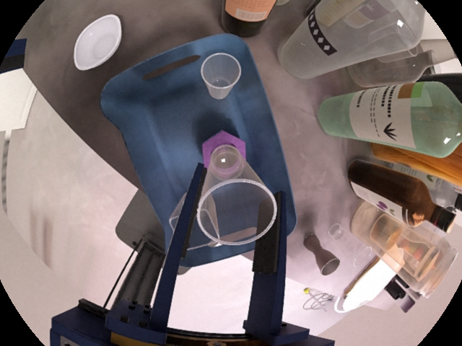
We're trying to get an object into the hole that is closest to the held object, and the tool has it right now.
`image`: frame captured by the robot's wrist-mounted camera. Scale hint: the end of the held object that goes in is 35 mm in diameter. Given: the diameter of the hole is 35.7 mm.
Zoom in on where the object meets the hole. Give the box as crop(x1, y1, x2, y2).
crop(170, 120, 280, 230)
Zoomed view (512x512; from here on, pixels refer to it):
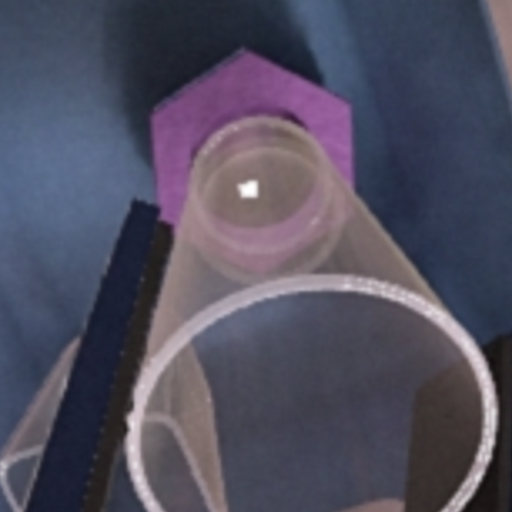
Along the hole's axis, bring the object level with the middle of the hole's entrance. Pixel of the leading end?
[254, 164]
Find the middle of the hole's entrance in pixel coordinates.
[254, 165]
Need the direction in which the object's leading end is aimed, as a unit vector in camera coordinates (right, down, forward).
[-0.09, -0.37, 0.92]
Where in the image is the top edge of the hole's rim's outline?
[253, 101]
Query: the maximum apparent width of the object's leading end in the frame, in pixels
143 px
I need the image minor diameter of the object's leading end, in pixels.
136 px
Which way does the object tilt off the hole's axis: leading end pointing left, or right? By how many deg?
0°
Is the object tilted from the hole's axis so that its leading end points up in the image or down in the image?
Up
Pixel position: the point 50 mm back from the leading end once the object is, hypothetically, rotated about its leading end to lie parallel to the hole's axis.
[278, 235]
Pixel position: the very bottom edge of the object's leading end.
[261, 252]
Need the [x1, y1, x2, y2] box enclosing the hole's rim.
[189, 101, 318, 228]
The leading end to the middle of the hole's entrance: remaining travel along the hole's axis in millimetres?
Unclear from nearly end-on: about 21 to 44 mm. A side view would help.
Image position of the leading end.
[261, 185]
